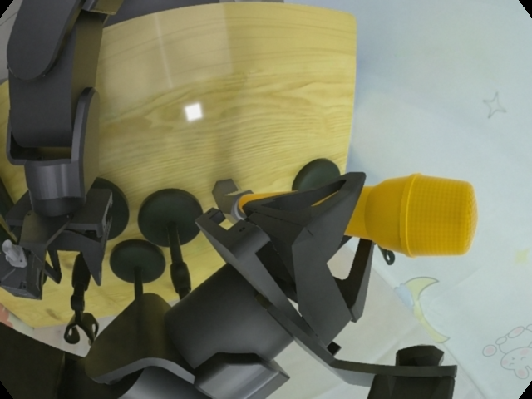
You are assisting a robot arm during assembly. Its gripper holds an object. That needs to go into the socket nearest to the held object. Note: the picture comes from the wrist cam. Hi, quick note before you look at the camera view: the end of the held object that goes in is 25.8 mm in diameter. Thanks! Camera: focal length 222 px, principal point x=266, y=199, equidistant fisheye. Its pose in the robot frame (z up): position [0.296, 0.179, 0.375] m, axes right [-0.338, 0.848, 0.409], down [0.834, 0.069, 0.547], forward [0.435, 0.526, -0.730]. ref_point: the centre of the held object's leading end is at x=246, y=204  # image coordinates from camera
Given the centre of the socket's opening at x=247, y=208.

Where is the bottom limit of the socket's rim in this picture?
x=246, y=219
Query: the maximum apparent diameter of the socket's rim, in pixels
22 px
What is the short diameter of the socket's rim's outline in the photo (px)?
20 px
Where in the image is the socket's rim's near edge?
x=237, y=207
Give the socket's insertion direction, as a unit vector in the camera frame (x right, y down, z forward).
[-0.53, -0.01, 0.85]
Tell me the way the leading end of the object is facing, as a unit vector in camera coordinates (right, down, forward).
[-0.53, -0.02, 0.85]
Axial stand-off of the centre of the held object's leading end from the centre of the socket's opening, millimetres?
Unclear from this far: roughly 6 to 35 mm. A closer look would help.
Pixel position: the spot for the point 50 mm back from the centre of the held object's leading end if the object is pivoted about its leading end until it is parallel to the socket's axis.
x=268, y=205
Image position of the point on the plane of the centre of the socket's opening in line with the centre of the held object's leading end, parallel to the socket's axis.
x=242, y=203
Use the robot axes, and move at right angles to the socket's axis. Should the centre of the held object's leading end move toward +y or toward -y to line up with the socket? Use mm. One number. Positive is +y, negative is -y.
6.4
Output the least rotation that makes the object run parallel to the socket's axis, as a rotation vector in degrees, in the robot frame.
[0, 0, 0]
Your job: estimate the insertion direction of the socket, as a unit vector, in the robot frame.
[0.54, 0.00, -0.84]
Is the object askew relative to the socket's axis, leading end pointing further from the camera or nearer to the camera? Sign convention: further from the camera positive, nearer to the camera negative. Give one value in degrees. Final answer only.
0
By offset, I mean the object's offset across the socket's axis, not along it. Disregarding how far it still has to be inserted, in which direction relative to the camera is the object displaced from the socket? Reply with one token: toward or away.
toward
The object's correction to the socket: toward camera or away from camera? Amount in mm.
Away from camera, 6.5 mm.
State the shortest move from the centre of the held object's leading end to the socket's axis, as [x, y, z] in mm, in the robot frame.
[4.4, 6.4, 2.9]
